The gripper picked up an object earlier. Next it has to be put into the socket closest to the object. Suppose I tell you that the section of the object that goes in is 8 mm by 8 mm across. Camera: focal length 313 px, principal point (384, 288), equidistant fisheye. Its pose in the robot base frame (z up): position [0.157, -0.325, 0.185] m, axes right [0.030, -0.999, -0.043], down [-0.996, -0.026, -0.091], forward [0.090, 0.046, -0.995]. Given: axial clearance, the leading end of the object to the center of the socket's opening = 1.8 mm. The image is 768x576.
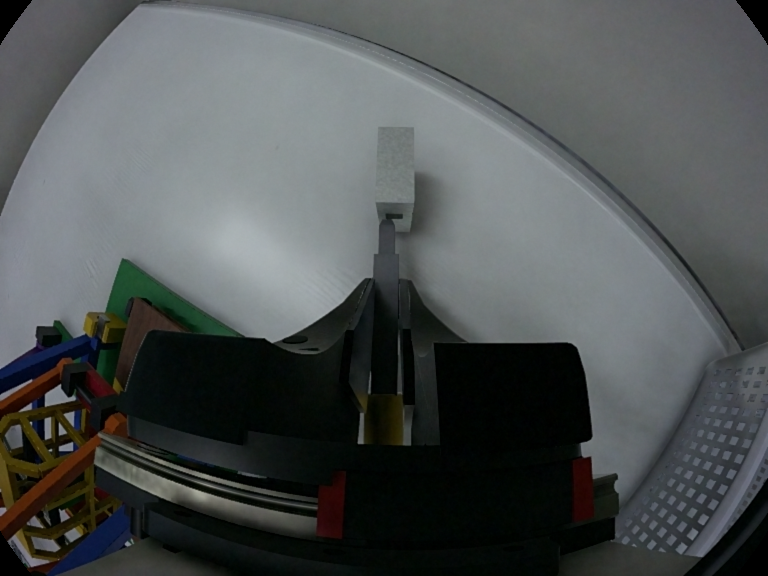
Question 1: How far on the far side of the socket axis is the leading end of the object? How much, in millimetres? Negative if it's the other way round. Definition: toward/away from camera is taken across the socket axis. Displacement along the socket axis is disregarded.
3
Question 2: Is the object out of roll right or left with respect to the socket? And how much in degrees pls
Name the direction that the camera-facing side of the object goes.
Can't tell exactly from this view: somewhere between 22° left and 8° right. A closer look or another angle would help.
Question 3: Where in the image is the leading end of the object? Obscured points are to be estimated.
(387, 221)
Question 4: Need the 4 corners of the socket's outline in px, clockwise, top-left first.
(385, 213), (403, 213), (402, 219), (385, 218)
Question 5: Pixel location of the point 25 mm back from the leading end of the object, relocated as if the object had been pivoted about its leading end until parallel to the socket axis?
(386, 269)
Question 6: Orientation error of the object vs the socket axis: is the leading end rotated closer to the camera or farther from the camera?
farther
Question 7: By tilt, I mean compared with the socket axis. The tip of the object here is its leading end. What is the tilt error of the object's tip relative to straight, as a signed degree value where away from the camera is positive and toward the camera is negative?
+9°
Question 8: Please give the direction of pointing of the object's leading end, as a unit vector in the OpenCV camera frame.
[0.02, -0.97, 0.24]
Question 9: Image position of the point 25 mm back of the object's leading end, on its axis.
(386, 267)
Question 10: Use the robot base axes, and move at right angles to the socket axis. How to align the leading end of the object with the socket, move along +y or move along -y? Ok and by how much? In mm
3 mm -y
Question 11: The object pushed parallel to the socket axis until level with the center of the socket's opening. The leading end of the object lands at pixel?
(387, 218)
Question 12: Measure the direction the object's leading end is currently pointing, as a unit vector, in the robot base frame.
[0.99, 0.02, -0.15]
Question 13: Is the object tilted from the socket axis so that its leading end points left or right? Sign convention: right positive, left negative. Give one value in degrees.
-1
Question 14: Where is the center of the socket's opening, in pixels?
(394, 216)
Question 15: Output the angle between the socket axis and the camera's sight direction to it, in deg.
72
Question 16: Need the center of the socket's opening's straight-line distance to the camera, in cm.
16.0 cm
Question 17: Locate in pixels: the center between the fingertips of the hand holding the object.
(385, 272)
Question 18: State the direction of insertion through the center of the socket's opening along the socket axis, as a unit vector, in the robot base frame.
[1.00, 0.00, 0.00]
